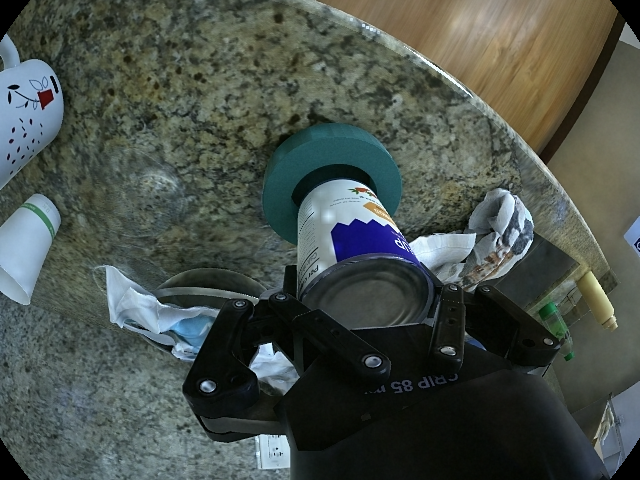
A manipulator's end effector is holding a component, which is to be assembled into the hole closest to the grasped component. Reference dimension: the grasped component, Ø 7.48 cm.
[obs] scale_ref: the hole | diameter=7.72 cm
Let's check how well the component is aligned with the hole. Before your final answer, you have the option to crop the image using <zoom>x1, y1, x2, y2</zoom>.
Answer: <zoom>160, 110, 470, 420</zoom>
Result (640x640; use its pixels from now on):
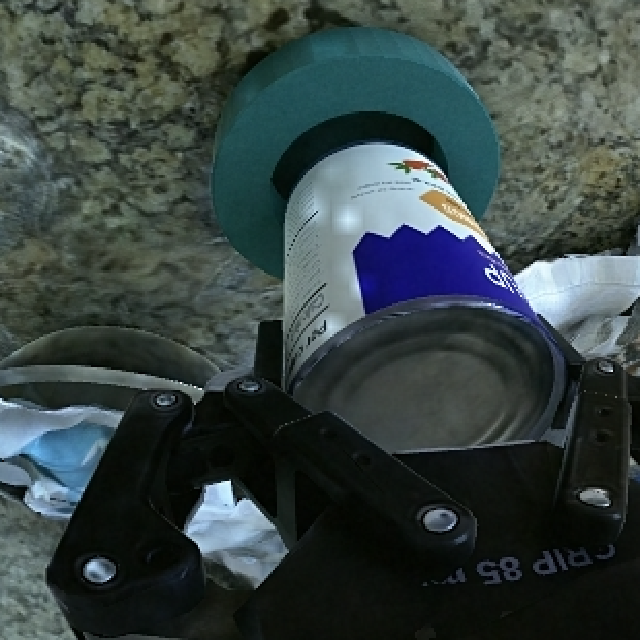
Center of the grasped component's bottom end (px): (371, 223)
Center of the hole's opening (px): (360, 191)
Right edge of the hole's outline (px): (448, 167)
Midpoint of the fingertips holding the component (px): (399, 332)
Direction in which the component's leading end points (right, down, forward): [-0.07, -0.52, 0.85]
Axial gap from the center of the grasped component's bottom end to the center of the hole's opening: 9.7 mm
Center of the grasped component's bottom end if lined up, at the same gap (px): (365, 205)
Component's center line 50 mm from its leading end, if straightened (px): (396, 314)
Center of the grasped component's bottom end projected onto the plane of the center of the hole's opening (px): (367, 209)
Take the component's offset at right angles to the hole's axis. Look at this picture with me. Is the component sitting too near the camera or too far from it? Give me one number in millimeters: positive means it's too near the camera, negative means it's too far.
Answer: -10.8 mm
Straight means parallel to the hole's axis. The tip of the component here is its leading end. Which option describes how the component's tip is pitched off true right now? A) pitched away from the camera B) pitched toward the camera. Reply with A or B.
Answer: A
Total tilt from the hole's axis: 15 degrees
